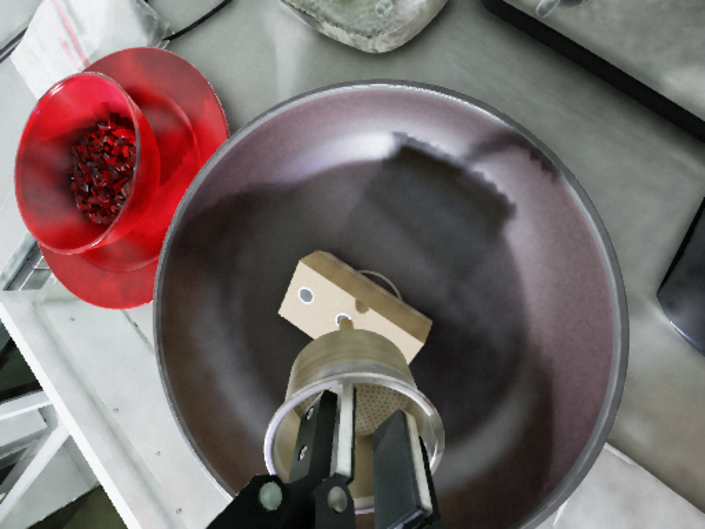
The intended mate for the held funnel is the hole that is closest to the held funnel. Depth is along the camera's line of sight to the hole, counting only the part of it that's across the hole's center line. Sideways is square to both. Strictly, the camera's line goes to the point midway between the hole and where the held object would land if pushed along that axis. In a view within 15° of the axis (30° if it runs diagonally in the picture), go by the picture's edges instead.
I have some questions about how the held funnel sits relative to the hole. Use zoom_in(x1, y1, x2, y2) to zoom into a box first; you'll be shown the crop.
zoom_in(270, 240, 410, 380)
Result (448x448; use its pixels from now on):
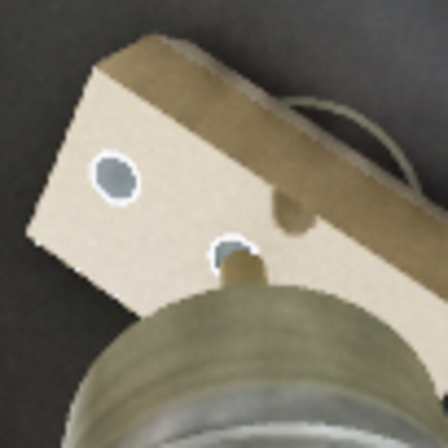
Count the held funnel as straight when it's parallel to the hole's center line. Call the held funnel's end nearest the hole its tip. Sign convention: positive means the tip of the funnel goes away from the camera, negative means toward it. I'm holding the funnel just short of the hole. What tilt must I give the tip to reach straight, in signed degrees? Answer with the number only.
-17.9
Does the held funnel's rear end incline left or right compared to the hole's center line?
Right
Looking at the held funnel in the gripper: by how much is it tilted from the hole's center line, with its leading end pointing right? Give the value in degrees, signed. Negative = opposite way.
-20.5
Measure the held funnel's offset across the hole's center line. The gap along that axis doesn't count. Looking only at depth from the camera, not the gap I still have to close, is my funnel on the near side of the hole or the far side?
It's on the near side.
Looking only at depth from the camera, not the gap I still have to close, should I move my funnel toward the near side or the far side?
Toward the far side.
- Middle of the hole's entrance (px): [235, 261]
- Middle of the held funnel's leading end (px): [242, 271]
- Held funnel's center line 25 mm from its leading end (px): [247, 337]
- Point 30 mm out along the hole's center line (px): [170, 334]
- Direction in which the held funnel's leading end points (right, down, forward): [-0.06, -0.31, 0.95]
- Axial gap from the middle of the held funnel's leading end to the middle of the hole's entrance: 8.9 mm
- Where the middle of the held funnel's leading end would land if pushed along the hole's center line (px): [259, 251]
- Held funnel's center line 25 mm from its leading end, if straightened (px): [187, 334]
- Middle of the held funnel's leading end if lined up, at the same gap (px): [218, 281]
